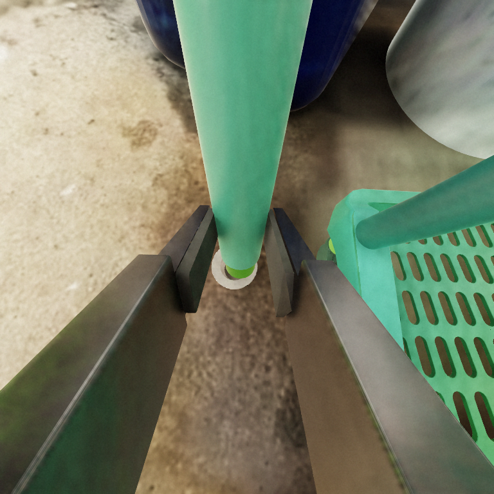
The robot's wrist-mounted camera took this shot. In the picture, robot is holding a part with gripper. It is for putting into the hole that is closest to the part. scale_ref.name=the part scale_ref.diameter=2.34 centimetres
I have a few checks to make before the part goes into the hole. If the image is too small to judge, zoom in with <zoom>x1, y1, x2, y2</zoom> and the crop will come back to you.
<zoom>130, 140, 320, 330</zoom>
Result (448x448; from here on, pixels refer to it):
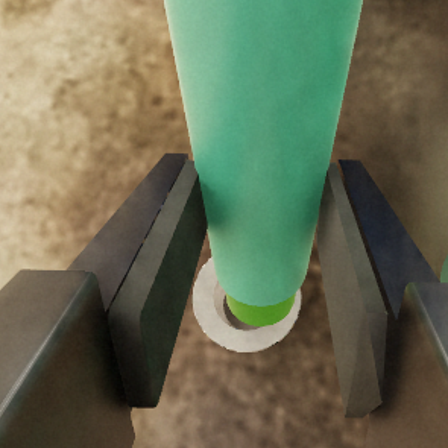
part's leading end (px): [260, 295]
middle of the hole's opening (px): [247, 296]
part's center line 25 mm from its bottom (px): [261, 250]
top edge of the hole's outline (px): [247, 263]
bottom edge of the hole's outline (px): [246, 330]
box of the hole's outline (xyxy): [213, 263, 280, 330]
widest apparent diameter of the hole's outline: 68 px
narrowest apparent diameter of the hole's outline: 67 px
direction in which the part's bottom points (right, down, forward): [-0.04, 0.52, 0.85]
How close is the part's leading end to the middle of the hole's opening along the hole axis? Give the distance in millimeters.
Can't tell exactly from nearly end-on: about 23 to 39 mm. A look from the side would settle it.
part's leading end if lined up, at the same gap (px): [243, 287]
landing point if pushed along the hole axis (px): [260, 303]
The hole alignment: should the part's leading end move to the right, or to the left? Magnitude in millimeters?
5.0 mm left
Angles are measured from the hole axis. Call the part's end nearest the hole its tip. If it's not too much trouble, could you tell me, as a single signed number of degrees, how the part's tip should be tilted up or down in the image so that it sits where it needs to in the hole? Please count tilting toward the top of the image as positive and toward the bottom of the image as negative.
+20°
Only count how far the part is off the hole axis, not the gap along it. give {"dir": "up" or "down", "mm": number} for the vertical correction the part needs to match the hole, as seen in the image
{"dir": "up", "mm": 2.3}
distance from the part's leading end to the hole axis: 5.5 mm
